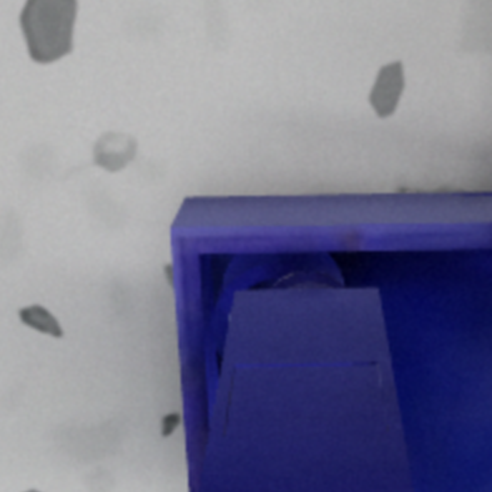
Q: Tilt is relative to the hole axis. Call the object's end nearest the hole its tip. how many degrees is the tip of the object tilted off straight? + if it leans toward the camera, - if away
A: +3°
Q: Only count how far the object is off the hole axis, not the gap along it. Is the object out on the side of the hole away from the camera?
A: No
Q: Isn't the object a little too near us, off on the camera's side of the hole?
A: Yes
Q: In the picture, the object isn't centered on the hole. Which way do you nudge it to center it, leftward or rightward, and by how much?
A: Leftward, 6.5 mm
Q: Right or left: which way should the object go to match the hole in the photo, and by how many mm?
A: Left, 6.5 mm
